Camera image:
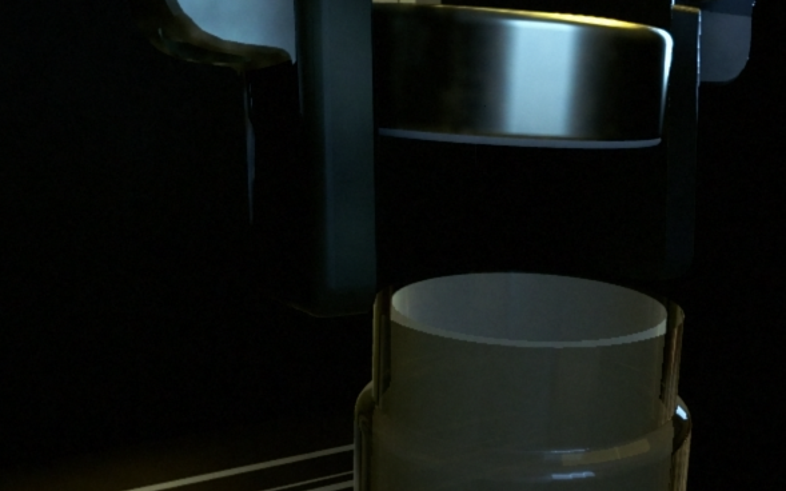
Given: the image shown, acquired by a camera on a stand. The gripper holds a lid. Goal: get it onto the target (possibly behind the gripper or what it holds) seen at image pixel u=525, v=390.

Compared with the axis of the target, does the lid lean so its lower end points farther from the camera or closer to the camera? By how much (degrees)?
1.1° farther
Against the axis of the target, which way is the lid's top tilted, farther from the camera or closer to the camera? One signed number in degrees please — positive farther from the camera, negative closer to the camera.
-1.1
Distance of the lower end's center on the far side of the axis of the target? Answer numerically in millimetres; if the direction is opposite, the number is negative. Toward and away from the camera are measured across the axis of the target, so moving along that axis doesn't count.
4.7
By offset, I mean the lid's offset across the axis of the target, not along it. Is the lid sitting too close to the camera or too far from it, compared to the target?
Too far
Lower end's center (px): (490, 130)
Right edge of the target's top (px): (685, 396)
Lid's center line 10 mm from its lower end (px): (494, 50)
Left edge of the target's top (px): (361, 384)
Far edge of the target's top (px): (524, 343)
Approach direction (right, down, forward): [-0.06, 0.98, 0.20]
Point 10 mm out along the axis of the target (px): (529, 317)
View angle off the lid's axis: 86.2°
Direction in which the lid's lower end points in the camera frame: [-0.07, 0.97, 0.22]
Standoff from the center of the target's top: 33.4 mm
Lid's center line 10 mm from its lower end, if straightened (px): (493, 50)
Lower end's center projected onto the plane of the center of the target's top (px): (480, 376)
